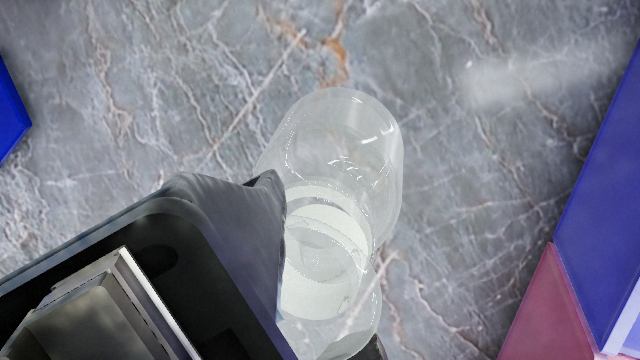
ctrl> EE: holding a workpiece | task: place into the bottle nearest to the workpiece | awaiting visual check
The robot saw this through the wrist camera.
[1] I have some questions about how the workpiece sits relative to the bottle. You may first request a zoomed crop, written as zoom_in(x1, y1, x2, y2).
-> zoom_in(200, 110, 440, 350)
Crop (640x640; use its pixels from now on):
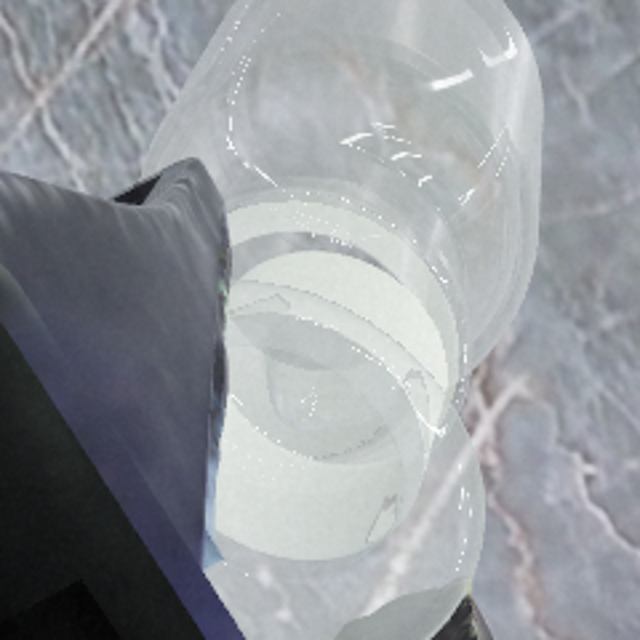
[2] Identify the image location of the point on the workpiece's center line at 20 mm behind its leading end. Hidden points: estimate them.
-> (264, 476)
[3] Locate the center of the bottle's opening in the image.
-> (297, 351)
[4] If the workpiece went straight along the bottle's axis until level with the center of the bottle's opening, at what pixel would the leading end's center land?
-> (341, 311)
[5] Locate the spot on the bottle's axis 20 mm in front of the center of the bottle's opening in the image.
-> (269, 446)
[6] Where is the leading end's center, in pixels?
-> (328, 360)
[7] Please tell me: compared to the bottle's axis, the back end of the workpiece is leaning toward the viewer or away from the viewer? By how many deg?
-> Away, 6°
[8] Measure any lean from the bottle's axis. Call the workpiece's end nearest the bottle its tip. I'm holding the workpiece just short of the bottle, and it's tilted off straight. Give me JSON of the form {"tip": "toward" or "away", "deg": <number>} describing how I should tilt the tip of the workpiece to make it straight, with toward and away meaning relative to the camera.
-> {"tip": "away", "deg": 6}
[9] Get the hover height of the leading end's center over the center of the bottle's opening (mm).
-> 11.2 mm
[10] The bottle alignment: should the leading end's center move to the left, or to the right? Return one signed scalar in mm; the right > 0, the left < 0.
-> -3.1
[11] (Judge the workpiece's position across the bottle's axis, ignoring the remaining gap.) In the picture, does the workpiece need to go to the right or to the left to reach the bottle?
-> It needs to go to the left.
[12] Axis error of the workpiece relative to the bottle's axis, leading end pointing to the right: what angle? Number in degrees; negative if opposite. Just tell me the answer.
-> 8
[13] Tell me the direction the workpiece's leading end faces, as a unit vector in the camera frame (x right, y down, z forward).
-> [0.27, -0.41, 0.87]
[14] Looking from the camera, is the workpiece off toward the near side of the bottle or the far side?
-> Near side
